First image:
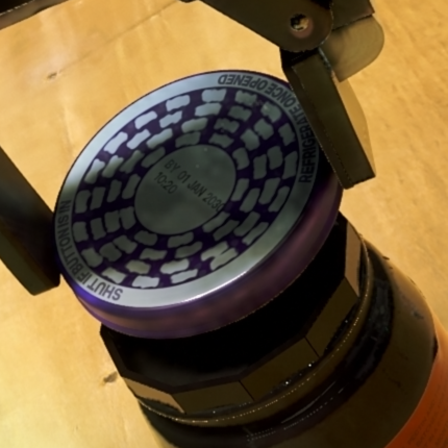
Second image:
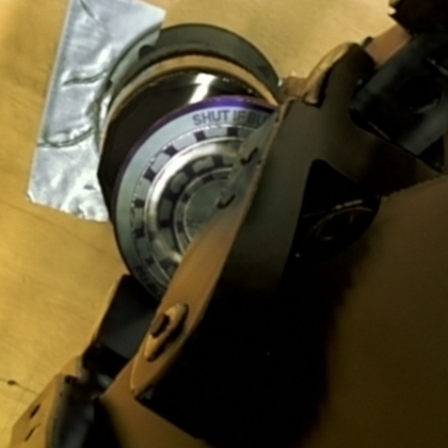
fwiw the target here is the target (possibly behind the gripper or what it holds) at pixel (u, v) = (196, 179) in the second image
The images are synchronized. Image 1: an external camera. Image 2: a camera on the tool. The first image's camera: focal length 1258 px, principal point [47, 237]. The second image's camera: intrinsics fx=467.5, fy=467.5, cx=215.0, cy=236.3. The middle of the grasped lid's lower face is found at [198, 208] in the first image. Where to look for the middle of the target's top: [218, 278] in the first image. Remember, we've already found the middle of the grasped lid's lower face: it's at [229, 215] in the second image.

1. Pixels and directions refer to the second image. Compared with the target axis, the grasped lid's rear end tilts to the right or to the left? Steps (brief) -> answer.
Leading end at [229, 215]
10 mm back along its center line: [227, 225]
If it were straight, that would be at [232, 227]
The difference has a component of 4.6 px to the left
At about 3.67 px/mm, that's 4.6 / 3.67 = 1.3 mm
Its rear end leans asin(1.3 / 10) = 7° that way, so its leading end points to the right
Answer: Left
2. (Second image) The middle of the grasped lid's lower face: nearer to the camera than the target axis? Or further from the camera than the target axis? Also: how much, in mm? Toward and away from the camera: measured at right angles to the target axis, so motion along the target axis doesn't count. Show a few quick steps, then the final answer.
The second image: leading end at [229, 215], target at [196, 179]
The first image: leading end at [198, 208], target at [218, 278]
Let g be the gap along the axis, d the offset away from the second image's camera, and s the offset to the right in the second image
s ≈ 8.4 mm
In the second image it looks 10.7 mm out along the axis: 0.23 g + 0.97 d - 0.12 s = 10.7
In the first image it looks 15.2 mm out along the axis: 0.76 g + 0.26 d + 0.6 s = 15.2
Solving: g = 10.1 mm, d = 9.7 mm
Answer: 9.7 mm further
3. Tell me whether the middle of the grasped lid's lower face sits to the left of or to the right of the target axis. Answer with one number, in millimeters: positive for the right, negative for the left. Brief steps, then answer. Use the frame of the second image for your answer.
Leading end at [229, 215], target at [196, 179]
Gap along the axis ≈ 10.0 mm
Pushed straight on, it lands at [227, 206]
Its miss has a component of 27.2 px to the right
Scale that way ≈ 3.24 px/mm
Offset = 27.2 / 3.24 = 8.4 mm
Answer: +8.4
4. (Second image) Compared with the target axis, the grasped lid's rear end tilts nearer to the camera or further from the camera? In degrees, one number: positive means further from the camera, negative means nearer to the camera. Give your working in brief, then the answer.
If it were straight, the grasped lid would be seen about 18° from end-on
It's seen about 15° from end-on
Its rear end leans 18 - 15 = 3° nearer to the camera, so its leading end points further from the camera
Answer: -3
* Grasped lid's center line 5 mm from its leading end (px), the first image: [188, 195]
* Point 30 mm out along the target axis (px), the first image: [152, 188]
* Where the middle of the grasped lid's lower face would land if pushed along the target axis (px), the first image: [218, 237]
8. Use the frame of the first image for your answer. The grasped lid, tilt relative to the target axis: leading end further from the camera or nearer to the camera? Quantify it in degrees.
8° further
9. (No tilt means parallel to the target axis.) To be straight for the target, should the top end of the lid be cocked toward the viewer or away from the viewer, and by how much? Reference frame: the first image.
Away from the viewer, 8°
